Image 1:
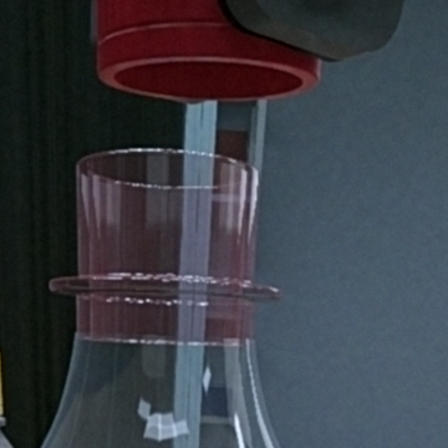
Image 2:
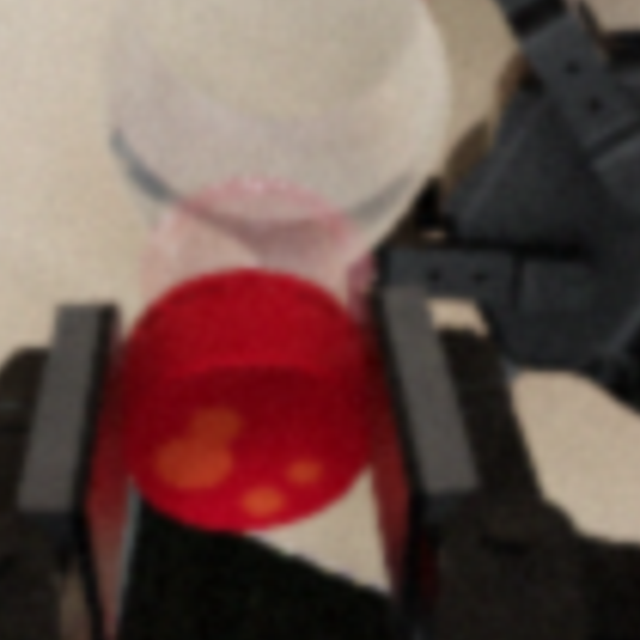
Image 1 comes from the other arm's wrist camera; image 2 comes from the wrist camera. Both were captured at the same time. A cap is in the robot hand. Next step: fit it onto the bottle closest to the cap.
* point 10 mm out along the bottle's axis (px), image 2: [247, 393]
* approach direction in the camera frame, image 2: [0.10, -0.45, 0.89]
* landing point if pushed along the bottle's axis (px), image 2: [247, 309]
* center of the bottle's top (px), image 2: [250, 344]

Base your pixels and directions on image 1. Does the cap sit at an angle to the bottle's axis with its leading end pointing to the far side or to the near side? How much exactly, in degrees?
6 degrees to the far side

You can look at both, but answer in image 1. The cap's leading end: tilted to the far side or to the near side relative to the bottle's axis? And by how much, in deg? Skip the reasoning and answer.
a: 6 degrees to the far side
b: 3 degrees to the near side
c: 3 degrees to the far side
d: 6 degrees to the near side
a

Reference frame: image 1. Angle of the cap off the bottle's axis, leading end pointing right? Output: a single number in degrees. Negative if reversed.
1

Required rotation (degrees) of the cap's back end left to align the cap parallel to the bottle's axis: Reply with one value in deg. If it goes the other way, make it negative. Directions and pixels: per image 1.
-1
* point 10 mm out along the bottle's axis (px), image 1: [171, 79]
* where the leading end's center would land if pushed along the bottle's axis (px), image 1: [203, 176]
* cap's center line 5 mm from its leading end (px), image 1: [209, 34]

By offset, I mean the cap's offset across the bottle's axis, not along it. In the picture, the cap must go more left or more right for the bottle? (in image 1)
More left

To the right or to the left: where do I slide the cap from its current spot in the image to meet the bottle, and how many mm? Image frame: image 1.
To the left, 4.8 mm
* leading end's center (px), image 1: [208, 81]
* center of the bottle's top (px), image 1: [168, 169]
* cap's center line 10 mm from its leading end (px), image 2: [247, 420]
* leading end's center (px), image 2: [243, 361]

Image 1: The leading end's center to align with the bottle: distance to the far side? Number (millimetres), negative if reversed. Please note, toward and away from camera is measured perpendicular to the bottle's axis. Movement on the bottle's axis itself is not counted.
-2.9

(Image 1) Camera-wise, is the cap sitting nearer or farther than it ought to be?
farther
